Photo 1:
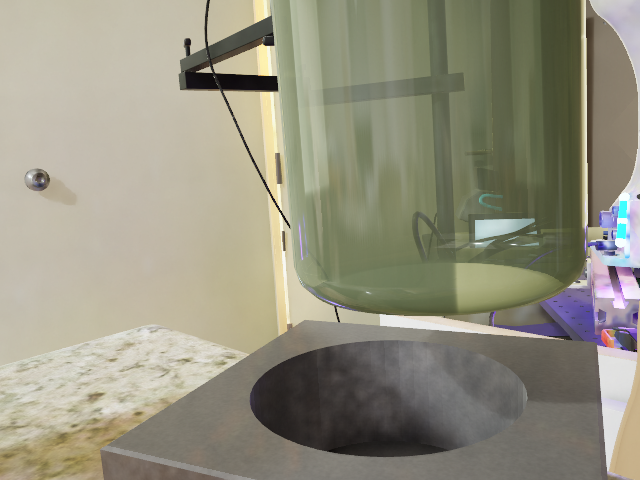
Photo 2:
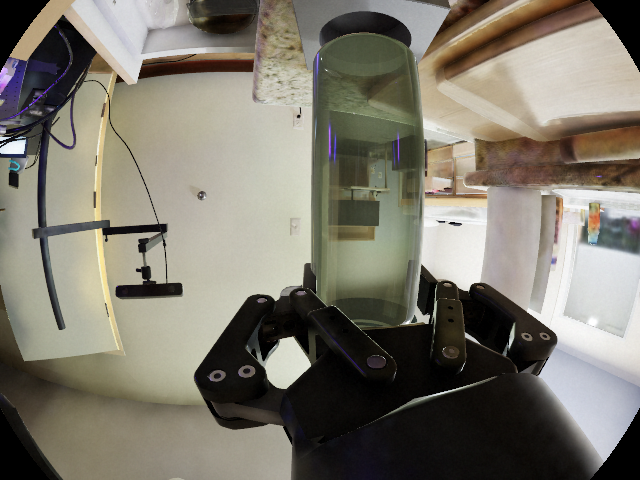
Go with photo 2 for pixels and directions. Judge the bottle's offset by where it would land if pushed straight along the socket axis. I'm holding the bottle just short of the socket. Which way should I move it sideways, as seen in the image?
Right.
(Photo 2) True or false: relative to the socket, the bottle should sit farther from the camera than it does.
True
